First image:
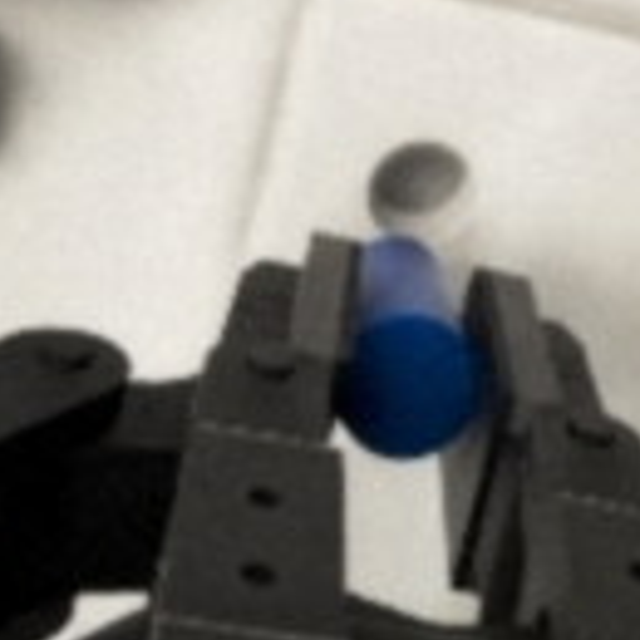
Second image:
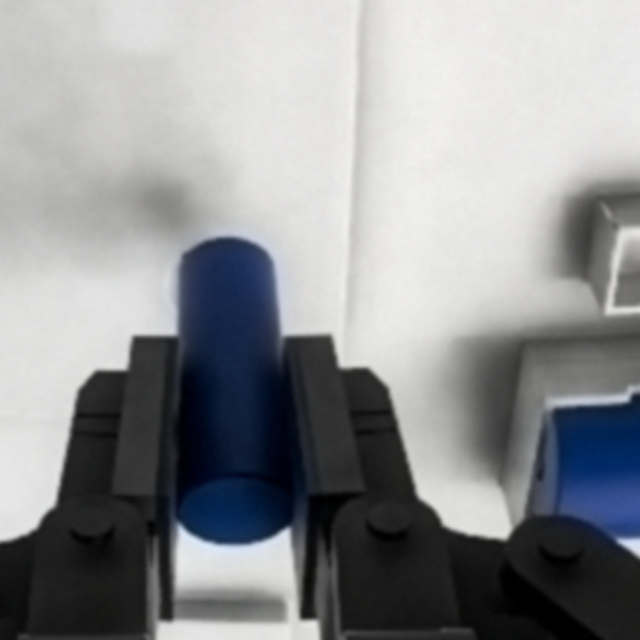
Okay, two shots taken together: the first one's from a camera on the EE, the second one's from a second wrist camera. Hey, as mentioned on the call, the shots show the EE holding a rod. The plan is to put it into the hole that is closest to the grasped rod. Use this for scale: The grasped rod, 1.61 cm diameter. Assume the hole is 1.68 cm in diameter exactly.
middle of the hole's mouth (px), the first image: (422, 194)
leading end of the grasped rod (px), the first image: (392, 290)
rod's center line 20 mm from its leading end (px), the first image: (397, 323)
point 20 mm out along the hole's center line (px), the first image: (431, 243)
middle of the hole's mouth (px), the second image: (213, 286)
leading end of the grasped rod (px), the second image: (226, 273)
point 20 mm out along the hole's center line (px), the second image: (207, 347)
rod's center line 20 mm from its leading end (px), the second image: (230, 358)
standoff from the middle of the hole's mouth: 1.36 cm
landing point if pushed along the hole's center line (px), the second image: (229, 234)
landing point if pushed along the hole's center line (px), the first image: (388, 254)
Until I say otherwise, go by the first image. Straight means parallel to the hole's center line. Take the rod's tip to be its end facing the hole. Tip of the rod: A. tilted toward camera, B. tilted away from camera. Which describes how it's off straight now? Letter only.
B
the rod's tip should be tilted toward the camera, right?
yes
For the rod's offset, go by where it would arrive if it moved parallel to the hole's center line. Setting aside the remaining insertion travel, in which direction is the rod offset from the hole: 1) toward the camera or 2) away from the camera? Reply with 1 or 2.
2
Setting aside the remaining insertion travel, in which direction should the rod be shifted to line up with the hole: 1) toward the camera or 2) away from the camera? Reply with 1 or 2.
1
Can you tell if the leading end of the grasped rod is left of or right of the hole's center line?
left
